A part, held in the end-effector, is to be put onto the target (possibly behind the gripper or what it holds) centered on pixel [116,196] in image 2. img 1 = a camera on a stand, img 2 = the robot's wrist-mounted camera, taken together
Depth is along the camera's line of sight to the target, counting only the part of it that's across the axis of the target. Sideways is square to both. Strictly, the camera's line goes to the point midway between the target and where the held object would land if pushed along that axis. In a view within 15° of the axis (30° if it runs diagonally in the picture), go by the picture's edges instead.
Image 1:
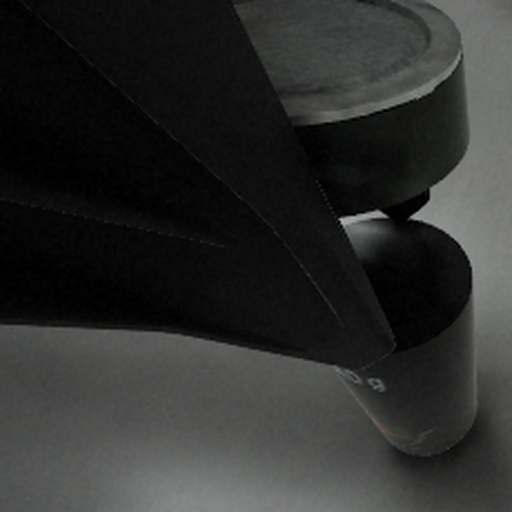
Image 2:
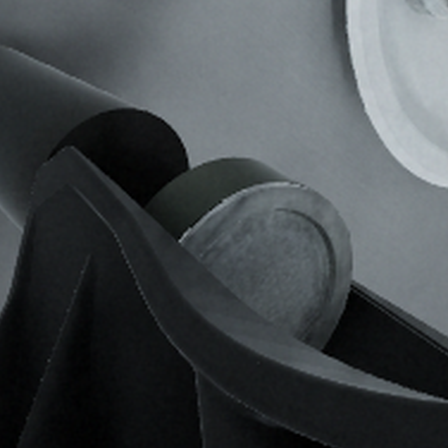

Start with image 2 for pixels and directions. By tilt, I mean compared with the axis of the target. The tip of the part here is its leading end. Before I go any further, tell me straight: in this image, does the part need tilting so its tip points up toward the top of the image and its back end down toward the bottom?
No
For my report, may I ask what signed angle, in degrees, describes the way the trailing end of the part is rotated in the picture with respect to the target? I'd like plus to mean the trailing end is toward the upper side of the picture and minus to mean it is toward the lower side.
-4°
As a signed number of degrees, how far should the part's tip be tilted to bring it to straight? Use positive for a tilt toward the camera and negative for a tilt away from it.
+2°
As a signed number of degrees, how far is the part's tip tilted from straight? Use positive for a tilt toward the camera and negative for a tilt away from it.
-2°
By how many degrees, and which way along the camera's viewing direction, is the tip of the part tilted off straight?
2° away from the camera
